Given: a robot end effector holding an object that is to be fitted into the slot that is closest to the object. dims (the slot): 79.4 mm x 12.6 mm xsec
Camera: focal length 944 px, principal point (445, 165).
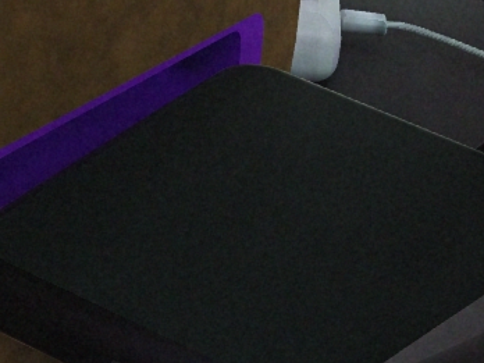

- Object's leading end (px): (115, 150)
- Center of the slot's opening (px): (110, 133)
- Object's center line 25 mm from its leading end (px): (256, 212)
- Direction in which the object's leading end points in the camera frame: [-0.91, -0.38, 0.16]
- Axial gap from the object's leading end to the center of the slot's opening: 3.2 mm
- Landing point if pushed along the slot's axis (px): (98, 144)
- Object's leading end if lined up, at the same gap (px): (127, 140)
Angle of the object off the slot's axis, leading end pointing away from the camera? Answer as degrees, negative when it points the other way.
-4
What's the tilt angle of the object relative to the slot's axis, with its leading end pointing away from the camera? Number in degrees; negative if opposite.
-4
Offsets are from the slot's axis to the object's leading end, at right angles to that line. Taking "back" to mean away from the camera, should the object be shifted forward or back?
back
